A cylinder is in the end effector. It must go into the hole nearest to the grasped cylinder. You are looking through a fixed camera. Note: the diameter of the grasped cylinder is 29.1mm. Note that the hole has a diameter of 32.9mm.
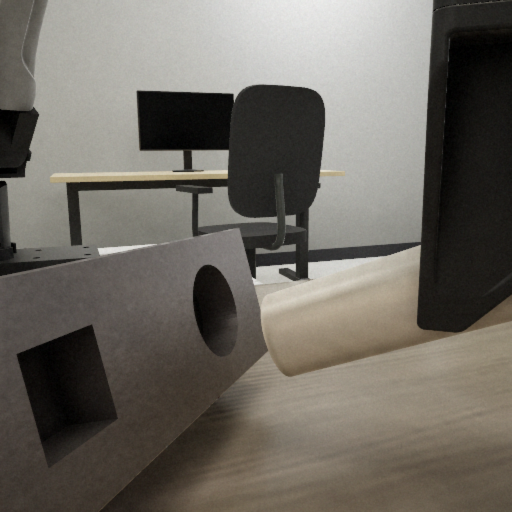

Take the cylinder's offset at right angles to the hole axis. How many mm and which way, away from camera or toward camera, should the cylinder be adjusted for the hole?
5.0 mm toward the camera.
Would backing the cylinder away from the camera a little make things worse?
Yes
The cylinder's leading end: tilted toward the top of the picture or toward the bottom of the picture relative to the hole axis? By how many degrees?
5° down
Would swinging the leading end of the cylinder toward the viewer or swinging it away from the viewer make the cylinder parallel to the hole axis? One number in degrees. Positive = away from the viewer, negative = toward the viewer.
-1
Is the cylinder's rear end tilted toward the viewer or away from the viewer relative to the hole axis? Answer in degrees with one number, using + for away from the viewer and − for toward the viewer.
-1
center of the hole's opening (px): (216, 310)
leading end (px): (280, 334)
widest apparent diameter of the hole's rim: 94 px
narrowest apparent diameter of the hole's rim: 41 px
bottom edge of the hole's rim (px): (225, 356)
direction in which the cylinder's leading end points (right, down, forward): [-0.88, 0.31, 0.36]
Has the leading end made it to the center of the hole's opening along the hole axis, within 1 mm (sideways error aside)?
no
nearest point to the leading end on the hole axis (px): (268, 299)
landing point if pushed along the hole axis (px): (229, 344)
